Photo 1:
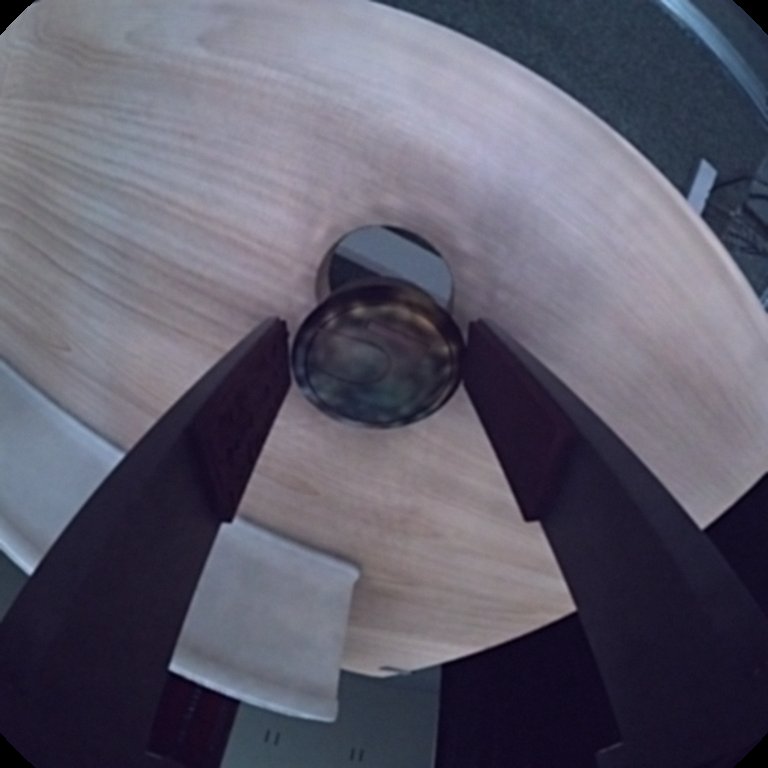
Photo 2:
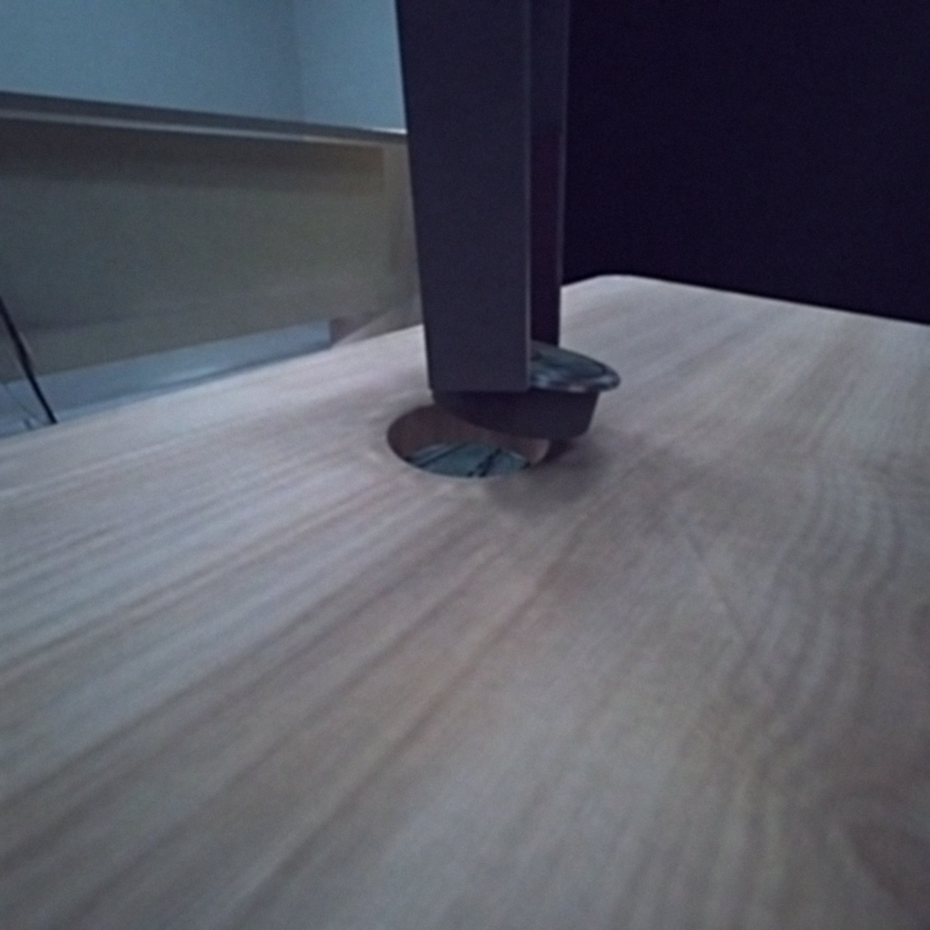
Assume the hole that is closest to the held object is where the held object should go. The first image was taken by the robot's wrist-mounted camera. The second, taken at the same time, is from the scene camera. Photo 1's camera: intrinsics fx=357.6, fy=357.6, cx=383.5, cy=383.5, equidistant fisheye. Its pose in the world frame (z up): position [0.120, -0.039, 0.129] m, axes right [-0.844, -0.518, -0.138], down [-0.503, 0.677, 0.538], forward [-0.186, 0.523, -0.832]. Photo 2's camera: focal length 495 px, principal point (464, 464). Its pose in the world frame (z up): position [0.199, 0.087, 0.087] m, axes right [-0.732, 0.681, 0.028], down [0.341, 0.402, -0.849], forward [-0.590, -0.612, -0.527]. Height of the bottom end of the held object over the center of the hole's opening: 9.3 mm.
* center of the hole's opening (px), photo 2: (468, 433)
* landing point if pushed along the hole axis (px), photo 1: (383, 327)
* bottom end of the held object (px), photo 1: (379, 339)
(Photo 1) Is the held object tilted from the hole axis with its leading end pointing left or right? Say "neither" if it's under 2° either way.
left
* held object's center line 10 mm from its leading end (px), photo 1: (379, 358)
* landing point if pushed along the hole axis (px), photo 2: (507, 438)
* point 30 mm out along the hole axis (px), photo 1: (365, 334)
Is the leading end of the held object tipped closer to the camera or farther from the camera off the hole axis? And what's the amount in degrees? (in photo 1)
3° closer
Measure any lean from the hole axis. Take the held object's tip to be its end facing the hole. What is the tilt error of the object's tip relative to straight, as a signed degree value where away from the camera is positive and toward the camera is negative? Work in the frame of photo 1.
-3°
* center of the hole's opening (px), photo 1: (382, 295)
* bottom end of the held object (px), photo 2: (510, 407)
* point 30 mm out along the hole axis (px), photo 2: (472, 326)
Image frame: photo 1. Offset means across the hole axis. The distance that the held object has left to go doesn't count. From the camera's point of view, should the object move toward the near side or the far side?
Toward the near side.
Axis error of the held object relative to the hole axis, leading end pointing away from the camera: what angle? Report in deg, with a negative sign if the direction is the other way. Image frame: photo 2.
-8
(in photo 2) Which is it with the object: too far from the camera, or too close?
Too close to the camera, 2.0 mm.
